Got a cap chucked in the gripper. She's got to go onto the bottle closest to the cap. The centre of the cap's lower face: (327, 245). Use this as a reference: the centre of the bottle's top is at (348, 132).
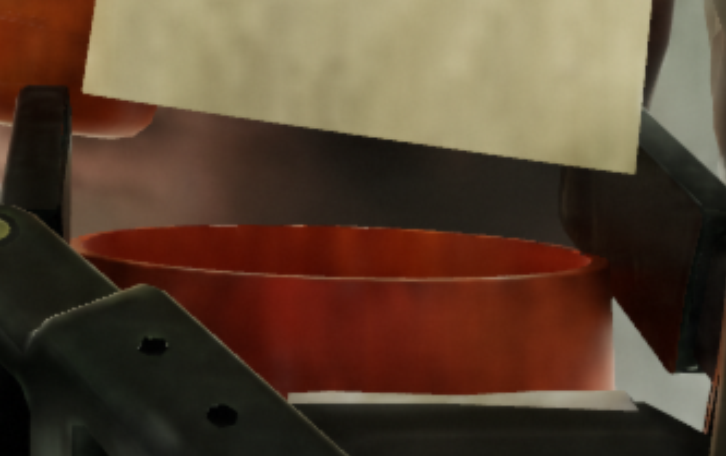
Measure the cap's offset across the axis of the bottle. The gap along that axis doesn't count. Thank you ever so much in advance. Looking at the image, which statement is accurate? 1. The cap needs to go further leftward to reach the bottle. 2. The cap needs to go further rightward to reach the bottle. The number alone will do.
2
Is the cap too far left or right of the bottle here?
left
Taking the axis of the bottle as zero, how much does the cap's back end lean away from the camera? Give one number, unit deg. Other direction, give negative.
-0.4
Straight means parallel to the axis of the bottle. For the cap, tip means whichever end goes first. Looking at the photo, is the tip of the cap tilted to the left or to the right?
To the left.
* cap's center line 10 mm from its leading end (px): (327, 318)
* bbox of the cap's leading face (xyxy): [64, 223, 608, 280]
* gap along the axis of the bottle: 16.2 mm
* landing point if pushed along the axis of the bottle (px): (341, 130)
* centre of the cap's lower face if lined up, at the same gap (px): (333, 260)
